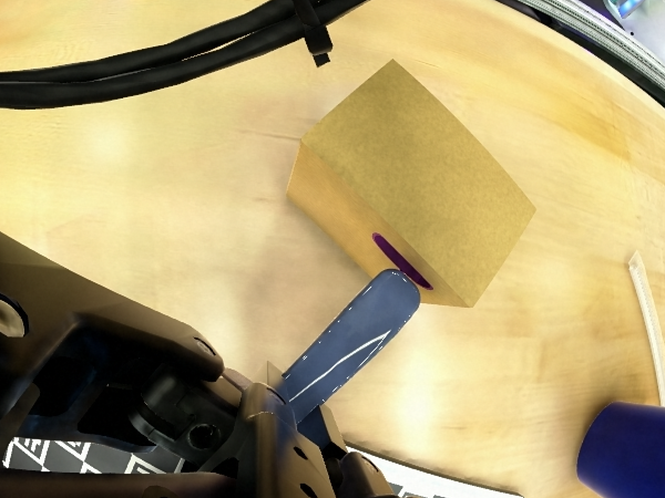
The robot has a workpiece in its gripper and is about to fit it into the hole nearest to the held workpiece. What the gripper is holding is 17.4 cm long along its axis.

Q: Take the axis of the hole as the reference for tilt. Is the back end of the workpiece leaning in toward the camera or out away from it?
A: away
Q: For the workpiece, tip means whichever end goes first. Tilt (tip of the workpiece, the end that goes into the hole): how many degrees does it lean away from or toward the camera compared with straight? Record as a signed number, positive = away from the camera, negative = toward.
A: -10°
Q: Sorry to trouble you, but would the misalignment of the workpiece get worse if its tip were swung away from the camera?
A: No
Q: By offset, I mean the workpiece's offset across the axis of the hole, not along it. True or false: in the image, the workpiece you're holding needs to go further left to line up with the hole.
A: True
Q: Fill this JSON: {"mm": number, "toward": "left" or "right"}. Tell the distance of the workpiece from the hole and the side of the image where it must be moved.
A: {"mm": 5, "toward": "left"}
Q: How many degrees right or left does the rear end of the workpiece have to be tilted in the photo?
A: 3° right.
